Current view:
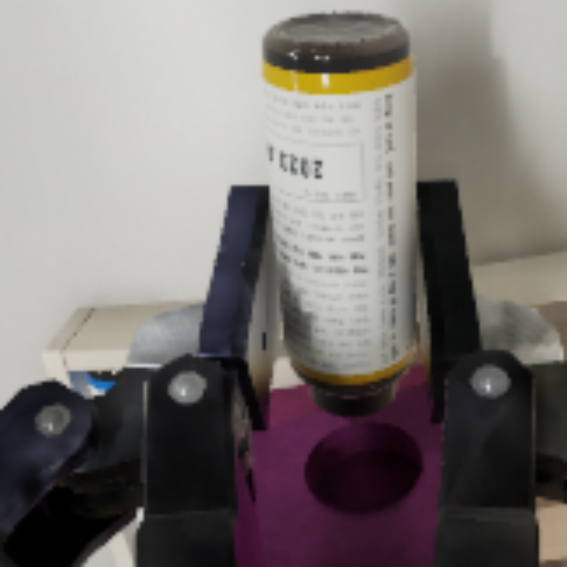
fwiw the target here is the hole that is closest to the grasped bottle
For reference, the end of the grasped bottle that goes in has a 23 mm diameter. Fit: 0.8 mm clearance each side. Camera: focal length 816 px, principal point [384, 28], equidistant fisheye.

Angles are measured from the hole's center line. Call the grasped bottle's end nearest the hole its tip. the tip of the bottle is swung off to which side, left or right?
left

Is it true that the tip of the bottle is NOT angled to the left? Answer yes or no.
no

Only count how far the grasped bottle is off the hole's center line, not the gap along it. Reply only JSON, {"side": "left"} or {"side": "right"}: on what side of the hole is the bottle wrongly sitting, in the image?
{"side": "right"}

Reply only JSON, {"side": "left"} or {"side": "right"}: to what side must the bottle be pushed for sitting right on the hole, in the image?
{"side": "left"}

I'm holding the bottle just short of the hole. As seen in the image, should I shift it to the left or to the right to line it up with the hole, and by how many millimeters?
To the left, 2.2 mm

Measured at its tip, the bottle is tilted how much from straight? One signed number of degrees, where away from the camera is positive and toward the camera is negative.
-6.1°

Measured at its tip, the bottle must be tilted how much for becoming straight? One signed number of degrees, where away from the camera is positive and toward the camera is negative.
+6.1°

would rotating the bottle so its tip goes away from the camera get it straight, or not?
yes
